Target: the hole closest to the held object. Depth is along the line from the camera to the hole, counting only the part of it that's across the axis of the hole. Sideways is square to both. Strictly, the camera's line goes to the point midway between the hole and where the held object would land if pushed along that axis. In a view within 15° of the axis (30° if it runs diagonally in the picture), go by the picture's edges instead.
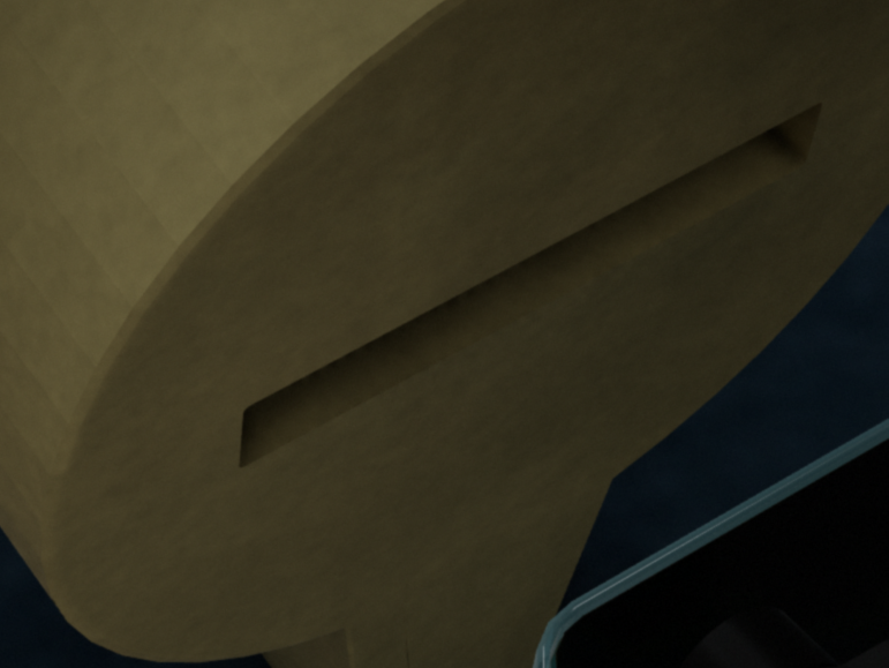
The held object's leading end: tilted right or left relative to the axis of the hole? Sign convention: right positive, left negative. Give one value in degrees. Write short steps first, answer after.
Leading end at (780, 498)
10 mm back along its center line: (838, 565)
If it were straight, that would be at (837, 566)
The difference has a component of 1.2 px right
At about 9.34 px/mm, that's 1.2 / 9.34 = 0.1 mm
Its tail end leans asin(0.1 / 10) = 1° that way, so its leading end points left
So: -1

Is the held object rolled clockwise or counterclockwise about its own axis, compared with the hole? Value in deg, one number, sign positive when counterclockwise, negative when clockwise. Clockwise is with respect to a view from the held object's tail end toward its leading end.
-1

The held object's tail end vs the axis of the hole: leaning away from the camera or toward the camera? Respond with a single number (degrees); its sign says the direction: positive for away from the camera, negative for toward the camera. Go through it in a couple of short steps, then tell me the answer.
Leading end at (780, 498)
10 mm back along its center line: (838, 565)
If it were straight, that would be at (837, 566)
The difference has a component of 0.3 px toward the camera
At about 2.84 px/mm, that's 0.3 / 2.84 = 0.1 mm
Its tail end leans asin(0.1 / 10) = 1° that way, so its leading end points away from the camera
So: -1

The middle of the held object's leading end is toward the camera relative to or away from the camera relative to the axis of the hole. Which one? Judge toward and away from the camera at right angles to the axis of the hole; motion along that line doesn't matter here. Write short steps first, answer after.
Leading end at (780, 498), hole at (537, 281)
Gap along the axis ≈ 35.4 mm
Pushed straight in, it lands at (589, 269)
Its miss has a component of 23.6 px away from the camera
Scale that way ≈ 3.6 px/mm
Offset = 23.6 / 3.6 = 6.6 mm
So: away
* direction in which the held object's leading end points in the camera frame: [-0.56, -0.70, 0.45]
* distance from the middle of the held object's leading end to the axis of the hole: 8.4 mm
